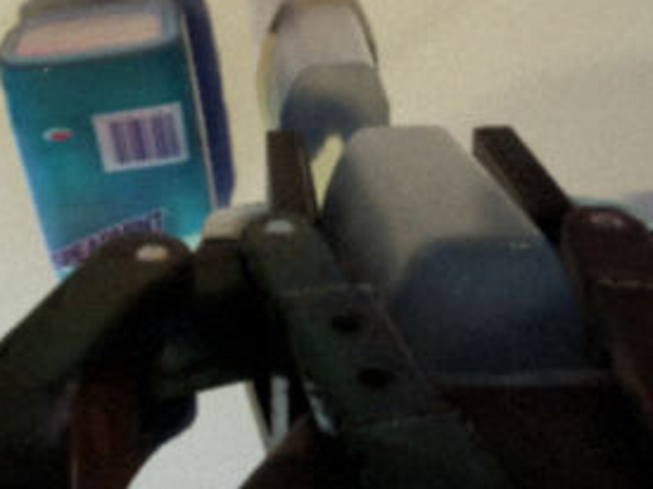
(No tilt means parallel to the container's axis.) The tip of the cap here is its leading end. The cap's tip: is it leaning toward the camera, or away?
away

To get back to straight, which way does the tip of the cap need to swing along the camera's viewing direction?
Toward the camera

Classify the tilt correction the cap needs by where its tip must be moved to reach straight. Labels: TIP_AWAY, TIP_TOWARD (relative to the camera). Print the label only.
TIP_TOWARD

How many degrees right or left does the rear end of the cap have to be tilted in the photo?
5° left.

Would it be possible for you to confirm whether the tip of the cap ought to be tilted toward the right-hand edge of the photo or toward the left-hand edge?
It ought to be tilted toward the right-hand edge.

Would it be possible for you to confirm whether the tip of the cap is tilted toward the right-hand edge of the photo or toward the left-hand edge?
It is tilted toward the left-hand edge.

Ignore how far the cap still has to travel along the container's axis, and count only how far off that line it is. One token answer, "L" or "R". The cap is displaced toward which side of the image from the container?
R
